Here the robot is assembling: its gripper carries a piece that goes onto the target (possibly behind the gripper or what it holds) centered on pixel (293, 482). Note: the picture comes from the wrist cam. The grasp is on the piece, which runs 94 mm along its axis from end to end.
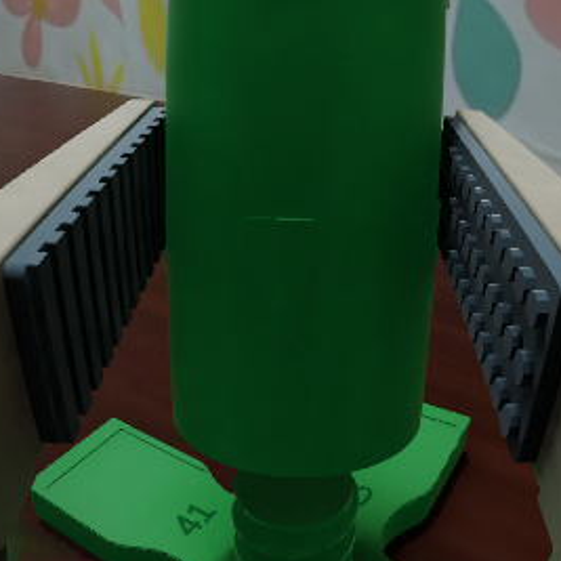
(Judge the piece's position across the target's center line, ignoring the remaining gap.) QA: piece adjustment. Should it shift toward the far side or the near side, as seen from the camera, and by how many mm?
Near side, 2.5 mm

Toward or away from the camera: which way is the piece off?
Away from the camera

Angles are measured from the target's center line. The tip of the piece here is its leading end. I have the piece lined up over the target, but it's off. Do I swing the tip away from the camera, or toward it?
Away from the camera.
